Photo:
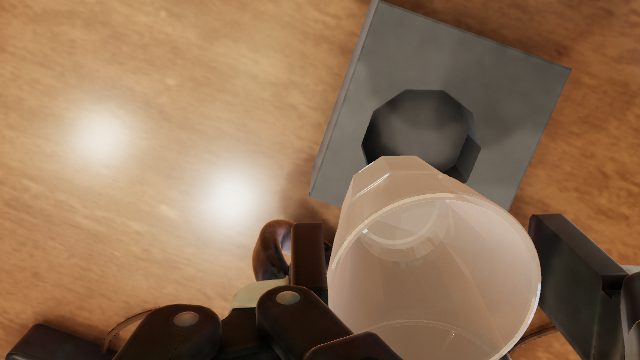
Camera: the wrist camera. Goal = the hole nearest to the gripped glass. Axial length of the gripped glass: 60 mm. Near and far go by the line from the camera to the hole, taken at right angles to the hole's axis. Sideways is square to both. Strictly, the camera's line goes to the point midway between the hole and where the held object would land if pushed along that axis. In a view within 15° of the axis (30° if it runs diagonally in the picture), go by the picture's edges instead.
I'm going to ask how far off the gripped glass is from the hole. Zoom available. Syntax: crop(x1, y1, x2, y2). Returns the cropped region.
crop(220, 0, 560, 340)
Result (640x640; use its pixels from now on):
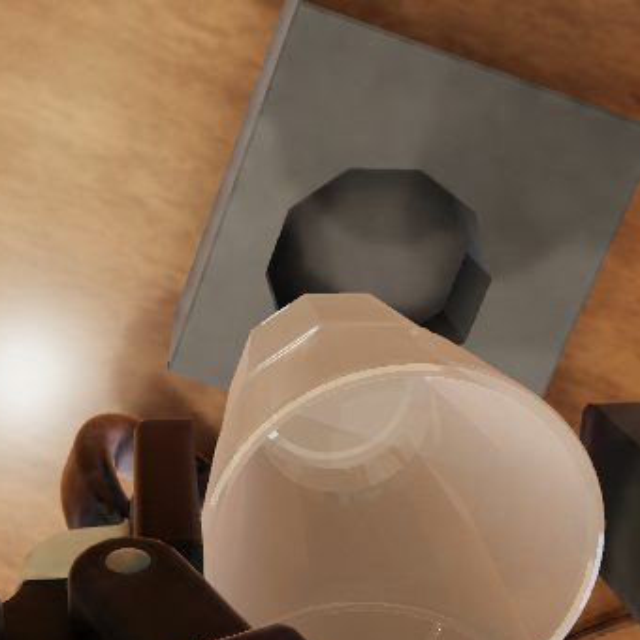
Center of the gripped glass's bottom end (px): [330, 383]
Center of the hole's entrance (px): [378, 276]
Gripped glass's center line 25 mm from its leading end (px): [355, 442]
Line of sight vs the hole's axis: 15°
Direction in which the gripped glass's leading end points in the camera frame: [-0.05, -0.34, 0.94]

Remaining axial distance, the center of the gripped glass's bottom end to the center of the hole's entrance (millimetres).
Unclear from nearly end-on: roughly 44 to 72 mm. A look from the side would help.
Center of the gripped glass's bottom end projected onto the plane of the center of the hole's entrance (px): [310, 314]

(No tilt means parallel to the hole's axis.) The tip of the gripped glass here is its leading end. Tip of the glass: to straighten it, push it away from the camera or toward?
Away

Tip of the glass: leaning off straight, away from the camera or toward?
Toward

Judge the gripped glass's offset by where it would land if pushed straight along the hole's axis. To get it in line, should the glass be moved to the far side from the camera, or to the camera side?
To the camera side, 1.9 mm.

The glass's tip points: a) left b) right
a
